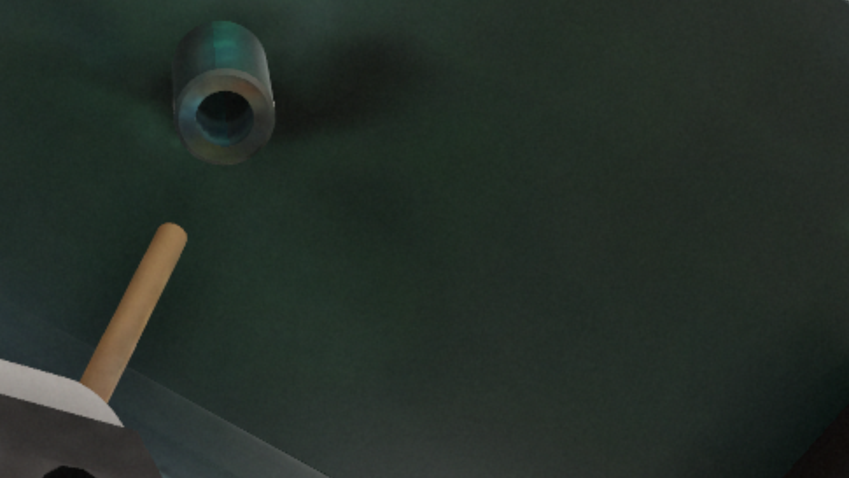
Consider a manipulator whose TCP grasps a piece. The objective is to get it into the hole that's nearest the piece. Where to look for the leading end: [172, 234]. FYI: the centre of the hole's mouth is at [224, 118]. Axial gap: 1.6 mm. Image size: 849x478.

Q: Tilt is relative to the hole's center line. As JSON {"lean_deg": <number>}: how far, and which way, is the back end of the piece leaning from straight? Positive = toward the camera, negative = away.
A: {"lean_deg": -14}

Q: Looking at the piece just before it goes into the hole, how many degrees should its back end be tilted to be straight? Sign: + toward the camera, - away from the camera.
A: +14°

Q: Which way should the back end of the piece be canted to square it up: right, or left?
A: It should be canted right.

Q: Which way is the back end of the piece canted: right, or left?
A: It's canted left.

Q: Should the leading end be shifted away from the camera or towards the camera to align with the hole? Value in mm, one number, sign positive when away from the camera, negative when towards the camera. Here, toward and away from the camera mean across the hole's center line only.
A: -8.8

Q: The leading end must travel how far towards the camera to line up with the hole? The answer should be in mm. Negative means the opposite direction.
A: 8.8

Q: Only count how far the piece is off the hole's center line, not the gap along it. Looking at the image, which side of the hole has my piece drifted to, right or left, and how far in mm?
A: Left, 4.6 mm

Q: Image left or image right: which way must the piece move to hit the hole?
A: Image right

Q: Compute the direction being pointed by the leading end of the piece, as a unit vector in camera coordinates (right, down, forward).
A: [0.27, -0.54, 0.79]

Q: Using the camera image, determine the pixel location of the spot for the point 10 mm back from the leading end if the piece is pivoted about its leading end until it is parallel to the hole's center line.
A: [173, 283]

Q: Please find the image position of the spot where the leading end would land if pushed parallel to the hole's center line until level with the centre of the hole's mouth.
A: [172, 227]
